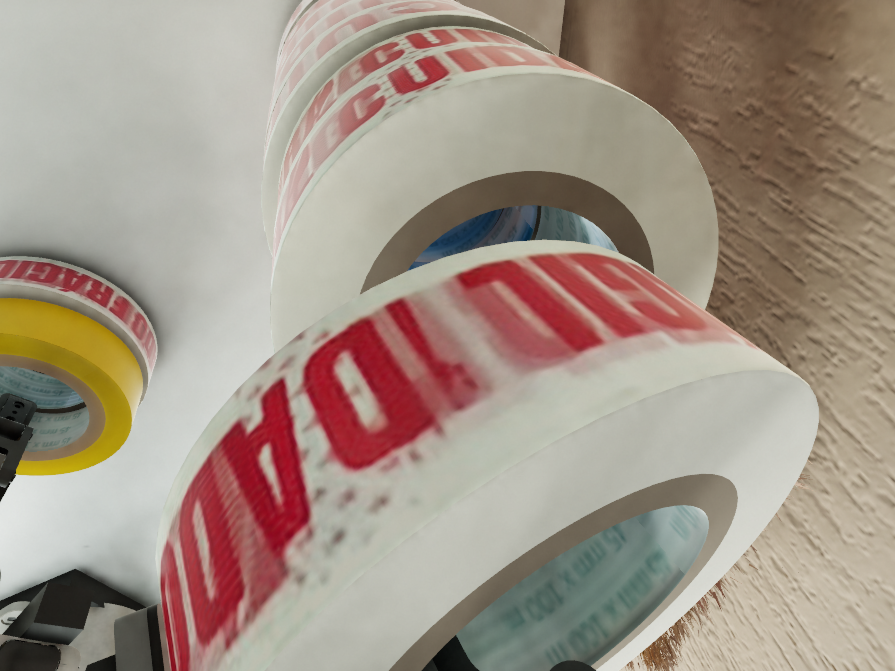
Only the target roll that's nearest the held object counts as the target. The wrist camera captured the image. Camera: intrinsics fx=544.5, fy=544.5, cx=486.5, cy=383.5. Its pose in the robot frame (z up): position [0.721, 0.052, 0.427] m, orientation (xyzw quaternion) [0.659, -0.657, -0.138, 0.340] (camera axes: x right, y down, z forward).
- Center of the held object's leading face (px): (468,488)
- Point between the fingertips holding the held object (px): (265,615)
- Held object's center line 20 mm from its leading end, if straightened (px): (488,554)
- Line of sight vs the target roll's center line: 39 deg

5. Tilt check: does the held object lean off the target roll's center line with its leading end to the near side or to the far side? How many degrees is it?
7 deg to the near side

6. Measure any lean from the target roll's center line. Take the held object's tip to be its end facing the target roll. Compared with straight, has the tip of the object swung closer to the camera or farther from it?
closer

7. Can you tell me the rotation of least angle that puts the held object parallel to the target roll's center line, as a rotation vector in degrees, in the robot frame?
[-14, 1, 0]
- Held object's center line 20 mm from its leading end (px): (507,549)

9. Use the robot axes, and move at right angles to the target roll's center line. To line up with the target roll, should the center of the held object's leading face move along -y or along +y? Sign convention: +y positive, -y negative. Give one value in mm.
-23
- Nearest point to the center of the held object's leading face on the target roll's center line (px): (564,425)

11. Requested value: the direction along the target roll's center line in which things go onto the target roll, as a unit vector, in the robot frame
[0.00, 0.00, -1.00]

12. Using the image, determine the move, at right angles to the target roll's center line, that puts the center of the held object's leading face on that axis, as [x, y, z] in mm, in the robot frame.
[19.1, -23.3, 0.0]
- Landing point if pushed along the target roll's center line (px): (435,382)
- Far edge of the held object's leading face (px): (516,579)
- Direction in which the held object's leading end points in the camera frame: [-0.49, -0.60, 0.63]

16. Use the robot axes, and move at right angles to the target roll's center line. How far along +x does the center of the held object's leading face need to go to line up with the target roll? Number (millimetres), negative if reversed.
19
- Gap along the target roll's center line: 44 mm
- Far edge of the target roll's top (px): (555,459)

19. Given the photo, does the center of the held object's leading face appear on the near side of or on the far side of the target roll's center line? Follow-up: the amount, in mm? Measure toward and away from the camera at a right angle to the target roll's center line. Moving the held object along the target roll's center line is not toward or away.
9 mm to the far side

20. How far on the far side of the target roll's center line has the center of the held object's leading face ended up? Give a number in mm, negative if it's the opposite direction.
9

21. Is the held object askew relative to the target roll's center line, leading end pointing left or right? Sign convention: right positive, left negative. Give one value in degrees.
-13

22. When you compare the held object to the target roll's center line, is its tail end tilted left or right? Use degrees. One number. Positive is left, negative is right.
-13
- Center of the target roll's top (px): (511,328)
